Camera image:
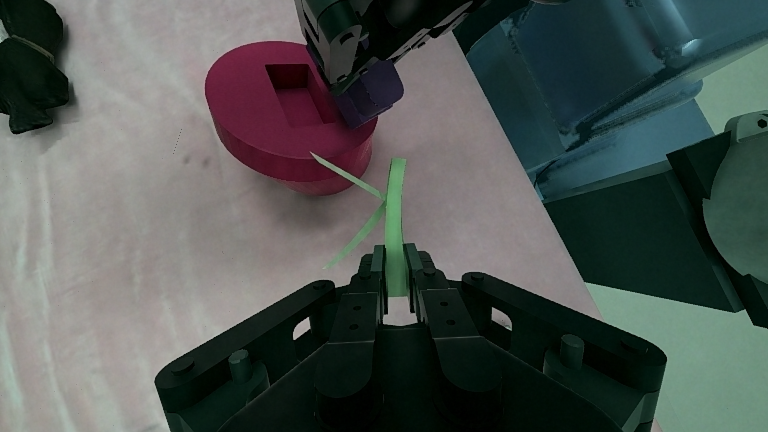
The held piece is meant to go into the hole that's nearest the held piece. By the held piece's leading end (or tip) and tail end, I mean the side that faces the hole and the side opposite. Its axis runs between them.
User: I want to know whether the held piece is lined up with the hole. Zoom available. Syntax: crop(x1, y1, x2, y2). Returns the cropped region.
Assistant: crop(230, 0, 490, 260)
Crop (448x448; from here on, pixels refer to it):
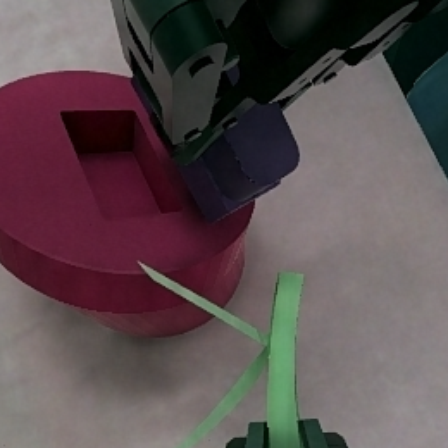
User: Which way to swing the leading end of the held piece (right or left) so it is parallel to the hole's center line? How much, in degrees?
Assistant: Right, 15°
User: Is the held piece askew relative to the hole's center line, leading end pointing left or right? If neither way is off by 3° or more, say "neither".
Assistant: Left
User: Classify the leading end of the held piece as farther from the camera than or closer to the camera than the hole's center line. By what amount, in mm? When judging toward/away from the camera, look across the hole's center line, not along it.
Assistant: Closer, 1 mm
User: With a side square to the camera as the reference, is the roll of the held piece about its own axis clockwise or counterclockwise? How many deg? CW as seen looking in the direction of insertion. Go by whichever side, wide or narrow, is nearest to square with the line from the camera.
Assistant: Clockwise, 16°
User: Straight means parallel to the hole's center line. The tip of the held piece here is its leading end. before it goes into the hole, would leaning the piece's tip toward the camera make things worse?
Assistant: no
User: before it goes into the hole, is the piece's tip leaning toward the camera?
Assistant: no
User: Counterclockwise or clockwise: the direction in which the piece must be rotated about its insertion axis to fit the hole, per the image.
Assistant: clockwise
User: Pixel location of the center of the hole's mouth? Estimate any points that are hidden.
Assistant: (120, 160)
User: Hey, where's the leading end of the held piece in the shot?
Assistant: (200, 142)
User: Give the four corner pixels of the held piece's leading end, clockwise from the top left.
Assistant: (128, 79), (190, 56), (261, 195), (209, 225)
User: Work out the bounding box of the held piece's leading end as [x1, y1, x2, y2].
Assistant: [128, 56, 261, 225]
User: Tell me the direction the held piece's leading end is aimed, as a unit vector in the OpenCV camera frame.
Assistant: [-0.51, -0.02, 0.86]
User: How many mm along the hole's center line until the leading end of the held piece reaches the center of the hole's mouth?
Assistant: 19 mm
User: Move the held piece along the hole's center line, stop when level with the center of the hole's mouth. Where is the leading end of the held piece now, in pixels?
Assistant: (193, 178)
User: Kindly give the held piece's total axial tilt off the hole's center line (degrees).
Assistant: 31°
